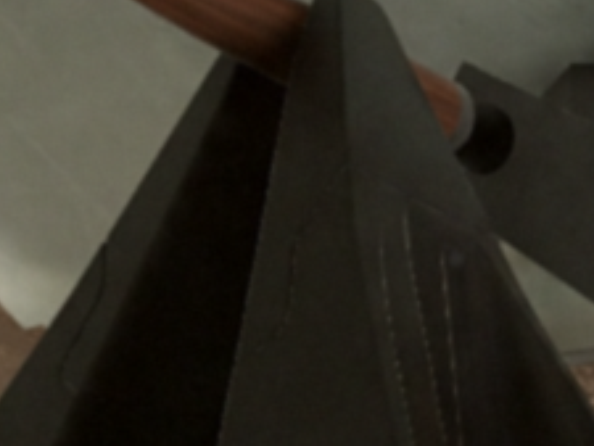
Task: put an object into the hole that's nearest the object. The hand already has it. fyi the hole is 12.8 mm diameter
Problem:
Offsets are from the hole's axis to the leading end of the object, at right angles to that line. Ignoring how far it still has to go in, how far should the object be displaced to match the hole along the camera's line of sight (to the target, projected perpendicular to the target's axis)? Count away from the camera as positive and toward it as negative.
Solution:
+4 mm

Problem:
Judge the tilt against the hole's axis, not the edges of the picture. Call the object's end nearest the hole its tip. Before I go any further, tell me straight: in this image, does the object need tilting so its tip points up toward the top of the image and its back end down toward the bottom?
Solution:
No

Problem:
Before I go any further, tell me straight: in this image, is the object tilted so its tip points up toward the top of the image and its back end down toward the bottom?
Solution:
Yes
